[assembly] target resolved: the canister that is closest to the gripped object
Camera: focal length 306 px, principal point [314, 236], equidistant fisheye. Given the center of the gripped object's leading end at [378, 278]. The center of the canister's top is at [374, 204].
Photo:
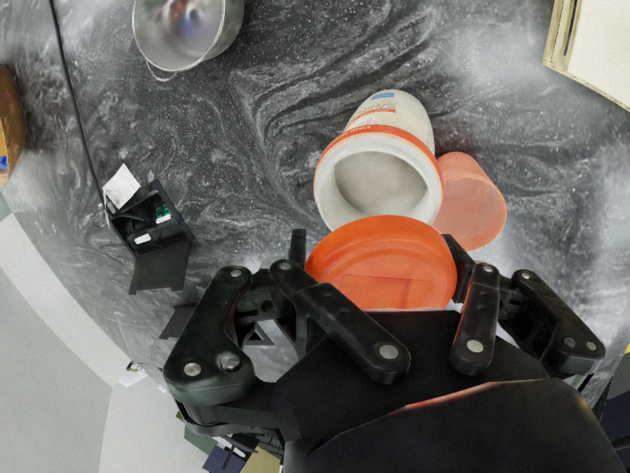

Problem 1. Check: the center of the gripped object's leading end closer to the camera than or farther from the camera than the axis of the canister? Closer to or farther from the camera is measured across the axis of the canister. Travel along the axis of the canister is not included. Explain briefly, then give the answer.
Leading end at [378, 278], canister at [374, 204]
Gap along the axis ≈ 31.8 mm
Pushed straight on, it lands at [385, 239]
Its miss has a component of 31.8 px farther from the camera
Scale that way ≈ 1.51 px/mm
Offset = 31.8 / 1.51 = 21.1 mm
So: farther
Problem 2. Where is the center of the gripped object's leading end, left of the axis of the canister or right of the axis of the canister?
right
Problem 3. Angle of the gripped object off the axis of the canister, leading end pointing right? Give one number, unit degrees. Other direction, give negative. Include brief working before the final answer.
Leading end at [378, 278]
10 mm back along its center line: [381, 293]
If it were straight, that would be at [376, 292]
The difference has a component of 5.7 px right
At about 2.12 px/mm, that's 5.7 / 2.12 = 2.7 mm
Its tail end leans asin(2.7 / 10) = 16° that way, so its leading end points left
So: -16
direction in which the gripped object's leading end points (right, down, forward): [0.01, -0.60, 0.80]
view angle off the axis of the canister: 31 degrees
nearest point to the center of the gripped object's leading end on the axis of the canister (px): [365, 240]
